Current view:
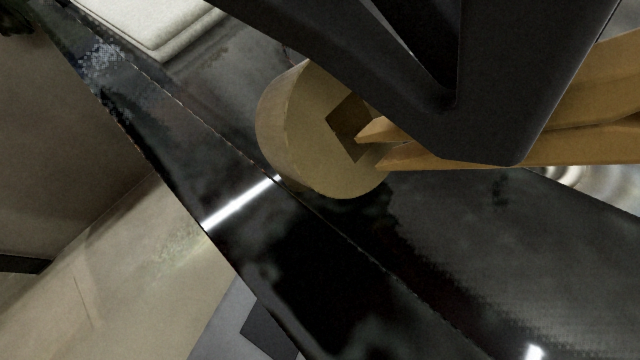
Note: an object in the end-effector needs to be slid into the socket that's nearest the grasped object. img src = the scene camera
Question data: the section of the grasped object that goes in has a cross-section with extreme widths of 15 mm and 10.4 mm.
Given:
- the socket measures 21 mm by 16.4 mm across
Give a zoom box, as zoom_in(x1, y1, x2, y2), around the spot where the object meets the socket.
zoom_in(310, 30, 490, 210)
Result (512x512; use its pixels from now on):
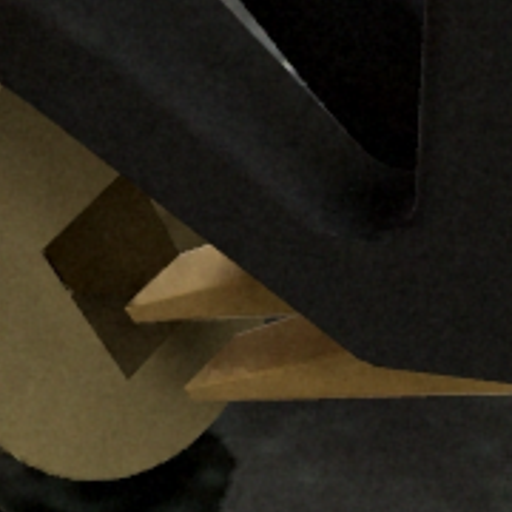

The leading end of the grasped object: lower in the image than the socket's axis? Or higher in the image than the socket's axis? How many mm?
Lower, 6 mm

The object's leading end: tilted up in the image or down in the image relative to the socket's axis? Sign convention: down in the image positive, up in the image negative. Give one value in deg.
+10

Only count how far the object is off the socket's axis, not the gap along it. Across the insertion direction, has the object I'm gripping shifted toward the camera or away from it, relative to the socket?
It has shifted away from the camera.

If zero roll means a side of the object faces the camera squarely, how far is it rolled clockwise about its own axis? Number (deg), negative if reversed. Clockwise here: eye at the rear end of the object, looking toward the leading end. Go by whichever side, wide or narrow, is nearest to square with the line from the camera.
-30
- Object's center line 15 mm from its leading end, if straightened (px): (288, 339)
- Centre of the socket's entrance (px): (129, 276)
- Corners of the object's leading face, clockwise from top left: (123, 307), (180, 254), (245, 348), (193, 401)
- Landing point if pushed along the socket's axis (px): (156, 325)

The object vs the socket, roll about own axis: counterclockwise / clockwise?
Clockwise

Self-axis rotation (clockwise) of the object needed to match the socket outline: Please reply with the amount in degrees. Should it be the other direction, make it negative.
-3
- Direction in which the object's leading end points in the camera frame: [-0.34, -0.04, 0.94]

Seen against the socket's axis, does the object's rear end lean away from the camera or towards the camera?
Towards
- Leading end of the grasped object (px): (186, 328)
